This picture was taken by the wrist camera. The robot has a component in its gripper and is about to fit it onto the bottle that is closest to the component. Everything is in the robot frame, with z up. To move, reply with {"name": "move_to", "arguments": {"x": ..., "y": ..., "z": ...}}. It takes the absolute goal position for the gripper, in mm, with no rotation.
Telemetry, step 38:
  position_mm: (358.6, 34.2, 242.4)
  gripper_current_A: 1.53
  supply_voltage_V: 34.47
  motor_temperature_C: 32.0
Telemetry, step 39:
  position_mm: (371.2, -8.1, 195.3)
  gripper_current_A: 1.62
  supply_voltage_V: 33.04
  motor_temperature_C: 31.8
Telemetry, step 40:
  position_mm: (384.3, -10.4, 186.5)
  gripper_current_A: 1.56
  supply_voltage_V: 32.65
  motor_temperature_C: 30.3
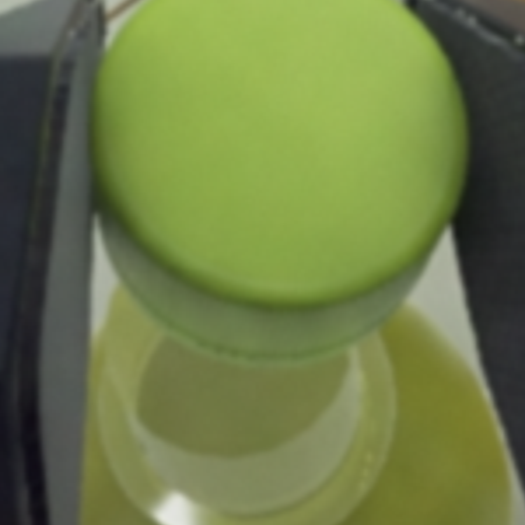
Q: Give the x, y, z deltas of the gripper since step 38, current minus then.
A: (25.7, -44.6, -55.9)
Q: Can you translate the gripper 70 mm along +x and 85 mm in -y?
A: {"name": "move_to", "arguments": {"x": 454.3, "y": -95.4, "z": 186.5}}
